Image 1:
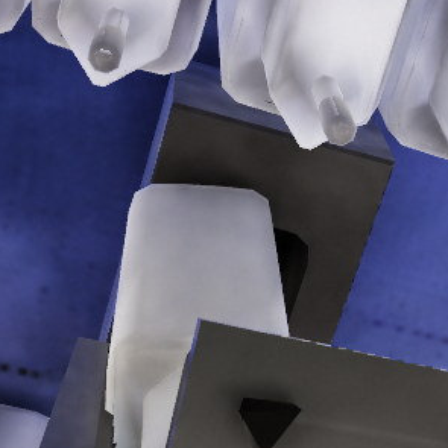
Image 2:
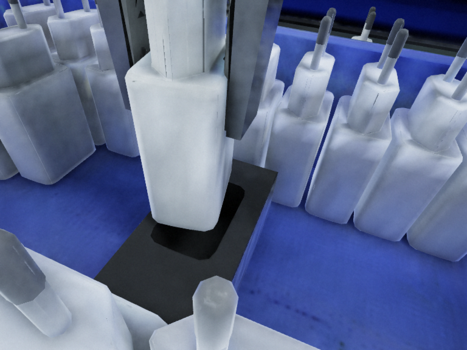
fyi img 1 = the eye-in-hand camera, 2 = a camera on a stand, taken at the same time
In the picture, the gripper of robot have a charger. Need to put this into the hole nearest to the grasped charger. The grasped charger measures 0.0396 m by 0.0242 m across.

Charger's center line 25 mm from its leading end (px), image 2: [194, 140]
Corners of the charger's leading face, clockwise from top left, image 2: [181, 156], [233, 164], [214, 235], [148, 223]
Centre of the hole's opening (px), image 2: [202, 210]
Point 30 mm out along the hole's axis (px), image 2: [201, 149]
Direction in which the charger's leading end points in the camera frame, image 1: [-0.09, -0.38, 0.92]
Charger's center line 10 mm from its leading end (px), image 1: [195, 314]
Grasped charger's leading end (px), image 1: [195, 287]

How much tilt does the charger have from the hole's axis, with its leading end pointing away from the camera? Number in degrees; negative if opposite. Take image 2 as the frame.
+1

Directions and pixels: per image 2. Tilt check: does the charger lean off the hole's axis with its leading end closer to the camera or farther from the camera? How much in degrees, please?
1° farther
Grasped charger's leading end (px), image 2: [195, 190]

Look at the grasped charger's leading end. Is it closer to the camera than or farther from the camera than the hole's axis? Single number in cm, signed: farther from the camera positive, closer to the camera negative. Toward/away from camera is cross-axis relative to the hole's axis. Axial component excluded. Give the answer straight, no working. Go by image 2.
+0.85
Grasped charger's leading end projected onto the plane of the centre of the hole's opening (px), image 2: [196, 195]
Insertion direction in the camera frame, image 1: [-0.09, -0.37, 0.93]

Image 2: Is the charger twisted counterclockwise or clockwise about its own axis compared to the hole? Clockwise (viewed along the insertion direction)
Counterclockwise

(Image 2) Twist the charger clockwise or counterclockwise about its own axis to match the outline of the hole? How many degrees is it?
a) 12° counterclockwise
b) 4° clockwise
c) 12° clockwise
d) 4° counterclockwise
c

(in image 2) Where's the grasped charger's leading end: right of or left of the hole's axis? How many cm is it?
0.23 cm left

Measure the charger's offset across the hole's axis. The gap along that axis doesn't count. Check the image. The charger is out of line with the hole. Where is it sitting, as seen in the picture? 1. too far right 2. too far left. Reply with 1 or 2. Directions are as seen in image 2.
2
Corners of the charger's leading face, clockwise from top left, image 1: [130, 178], [273, 186], [255, 387], [121, 382]
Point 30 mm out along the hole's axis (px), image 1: [221, 408]
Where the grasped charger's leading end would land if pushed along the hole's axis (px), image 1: [195, 280]
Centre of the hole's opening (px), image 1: [218, 320]
